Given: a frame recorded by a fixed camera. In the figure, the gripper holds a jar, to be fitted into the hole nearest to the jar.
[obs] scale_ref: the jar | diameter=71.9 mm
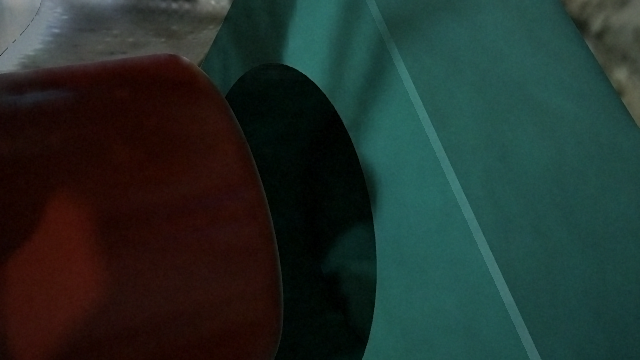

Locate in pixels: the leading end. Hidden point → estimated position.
(214, 216)
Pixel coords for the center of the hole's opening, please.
(268, 235)
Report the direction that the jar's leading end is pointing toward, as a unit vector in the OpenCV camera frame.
[0.86, -0.23, 0.46]
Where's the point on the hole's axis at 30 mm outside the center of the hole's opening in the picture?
(126, 254)
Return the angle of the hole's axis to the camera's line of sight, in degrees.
62
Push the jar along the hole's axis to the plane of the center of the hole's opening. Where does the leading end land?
(247, 213)
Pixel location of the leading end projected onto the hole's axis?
(234, 239)
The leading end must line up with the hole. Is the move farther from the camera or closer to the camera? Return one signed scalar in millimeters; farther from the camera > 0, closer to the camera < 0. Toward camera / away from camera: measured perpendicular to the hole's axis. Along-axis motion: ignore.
-8.7
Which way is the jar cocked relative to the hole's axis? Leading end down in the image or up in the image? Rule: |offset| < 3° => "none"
Up
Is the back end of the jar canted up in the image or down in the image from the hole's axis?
Down
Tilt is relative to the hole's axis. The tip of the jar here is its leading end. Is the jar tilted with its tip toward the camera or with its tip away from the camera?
It's tilted 6° with its tip toward the camera.
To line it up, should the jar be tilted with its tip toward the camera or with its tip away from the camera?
Tilt it 6° with its tip away from the camera.
